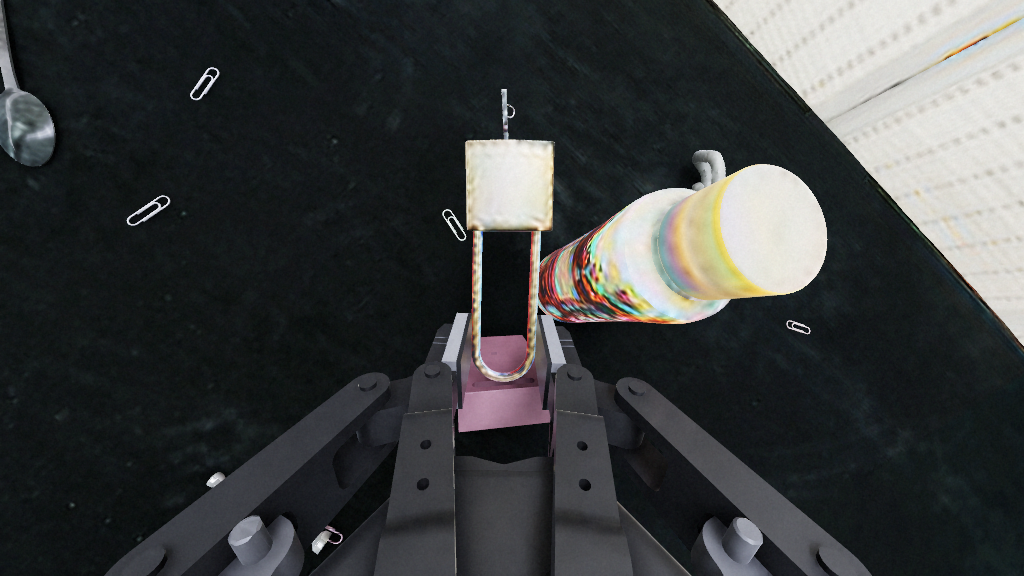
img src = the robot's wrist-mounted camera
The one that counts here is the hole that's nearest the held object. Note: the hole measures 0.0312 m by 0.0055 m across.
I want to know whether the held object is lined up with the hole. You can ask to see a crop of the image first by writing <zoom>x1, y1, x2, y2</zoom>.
<zoom>270, 130, 650, 510</zoom>
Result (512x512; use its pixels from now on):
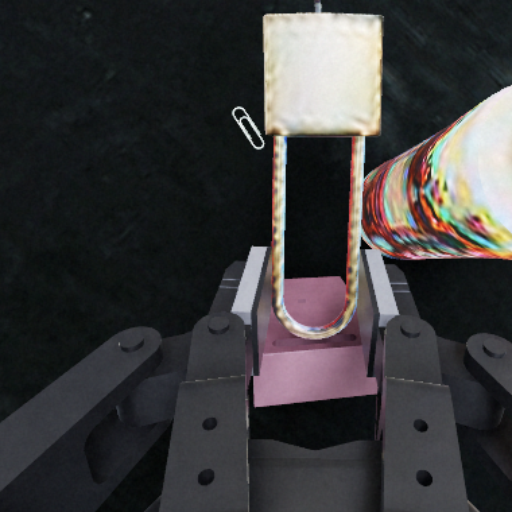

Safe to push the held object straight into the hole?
Not yet. Swing the held object's rear end 2° toward the camera, pivoting on its leading end. Turn it 10° counterclockwise, as seen from its rear end. Move the held object 5.4 mm away from the camera. Then push it straight in.
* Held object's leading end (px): (314, 338)
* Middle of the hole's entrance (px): (315, 340)
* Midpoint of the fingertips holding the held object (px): (314, 281)
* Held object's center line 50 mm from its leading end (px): (314, 197)
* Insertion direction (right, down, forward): [-0.01, 0.98, 0.18]
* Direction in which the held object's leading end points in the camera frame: [0.00, 0.99, 0.14]
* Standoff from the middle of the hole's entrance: 3.5 mm
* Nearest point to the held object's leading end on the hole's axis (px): (315, 331)
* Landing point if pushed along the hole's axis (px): (314, 347)
